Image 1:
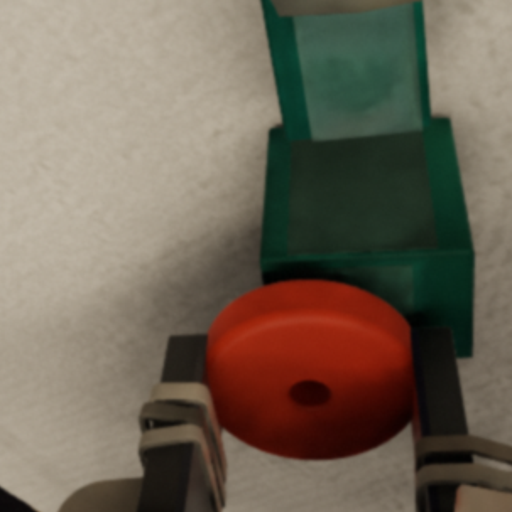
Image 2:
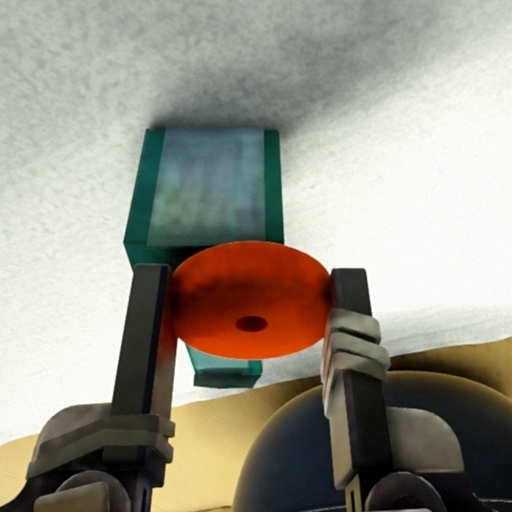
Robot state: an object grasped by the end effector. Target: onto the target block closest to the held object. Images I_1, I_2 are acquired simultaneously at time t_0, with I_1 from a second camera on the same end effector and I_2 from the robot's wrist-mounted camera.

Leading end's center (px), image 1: [311, 352]
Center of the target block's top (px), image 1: [369, 316]
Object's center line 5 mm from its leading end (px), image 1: [310, 375]
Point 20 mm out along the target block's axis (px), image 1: [374, 411]
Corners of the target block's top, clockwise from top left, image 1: [259, 264], [473, 255], [471, 364], [275, 371]
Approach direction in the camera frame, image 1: [0.06, -0.59, 0.81]
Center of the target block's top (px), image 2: [208, 279]
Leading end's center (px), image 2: [251, 287]
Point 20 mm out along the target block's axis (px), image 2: [202, 359]
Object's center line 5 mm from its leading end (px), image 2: [251, 307]
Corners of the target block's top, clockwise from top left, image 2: [122, 245], [284, 244], [280, 308], [144, 309]
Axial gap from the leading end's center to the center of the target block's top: 4.5 mm
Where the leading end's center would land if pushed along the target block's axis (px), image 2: [251, 271]
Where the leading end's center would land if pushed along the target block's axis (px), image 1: [311, 332]
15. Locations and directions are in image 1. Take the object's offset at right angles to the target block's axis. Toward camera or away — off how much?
3.8 mm away from the camera.
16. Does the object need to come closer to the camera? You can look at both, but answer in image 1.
Yes.
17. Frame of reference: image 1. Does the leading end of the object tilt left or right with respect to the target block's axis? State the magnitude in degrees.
Right, 1°
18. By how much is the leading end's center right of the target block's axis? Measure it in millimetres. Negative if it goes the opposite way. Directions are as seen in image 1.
-10.0
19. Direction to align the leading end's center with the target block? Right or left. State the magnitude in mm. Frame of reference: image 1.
Right, 10.0 mm
